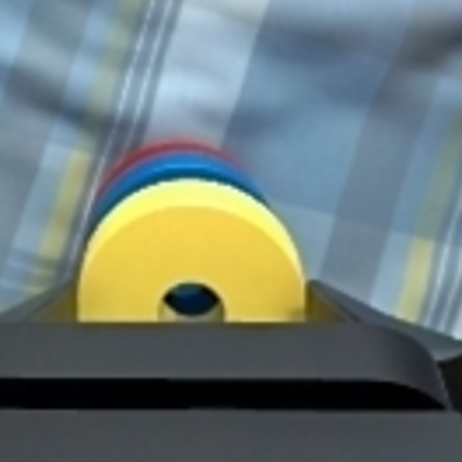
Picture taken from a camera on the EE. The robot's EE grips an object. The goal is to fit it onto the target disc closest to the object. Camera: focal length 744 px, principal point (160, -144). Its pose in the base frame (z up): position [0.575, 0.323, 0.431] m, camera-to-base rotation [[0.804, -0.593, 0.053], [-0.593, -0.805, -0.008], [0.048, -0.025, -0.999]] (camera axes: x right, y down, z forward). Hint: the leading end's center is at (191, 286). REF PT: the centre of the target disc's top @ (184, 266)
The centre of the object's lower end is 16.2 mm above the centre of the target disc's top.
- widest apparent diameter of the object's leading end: 223 px
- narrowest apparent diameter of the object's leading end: 210 px
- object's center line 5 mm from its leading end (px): (191, 302)
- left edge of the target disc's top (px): (84, 284)
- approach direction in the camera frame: [-0.05, 0.02, 1.00]
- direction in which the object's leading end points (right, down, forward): [0.03, -0.08, 1.00]
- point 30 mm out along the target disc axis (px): (198, 352)
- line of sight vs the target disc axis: 28°
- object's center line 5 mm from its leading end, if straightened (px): (193, 300)
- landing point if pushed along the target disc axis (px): (184, 246)

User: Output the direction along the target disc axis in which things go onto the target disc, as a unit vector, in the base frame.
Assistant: [0.00, 0.00, -1.00]

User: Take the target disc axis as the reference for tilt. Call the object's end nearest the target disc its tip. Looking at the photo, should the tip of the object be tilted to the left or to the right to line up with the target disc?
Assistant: To the left.

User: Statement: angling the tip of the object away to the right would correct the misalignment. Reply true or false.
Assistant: false

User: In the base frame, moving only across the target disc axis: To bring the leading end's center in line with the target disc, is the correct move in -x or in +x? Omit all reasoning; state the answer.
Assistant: -x

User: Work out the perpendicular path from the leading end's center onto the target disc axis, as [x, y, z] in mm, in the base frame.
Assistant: [-2.6, -3.6, 0.0]

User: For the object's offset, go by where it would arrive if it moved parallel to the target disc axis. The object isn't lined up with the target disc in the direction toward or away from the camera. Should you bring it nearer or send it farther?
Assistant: Farther

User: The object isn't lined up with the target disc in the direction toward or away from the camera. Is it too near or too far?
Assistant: Too near

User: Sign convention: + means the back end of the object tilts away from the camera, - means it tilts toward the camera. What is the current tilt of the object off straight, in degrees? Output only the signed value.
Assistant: +5
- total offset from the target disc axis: 4 mm
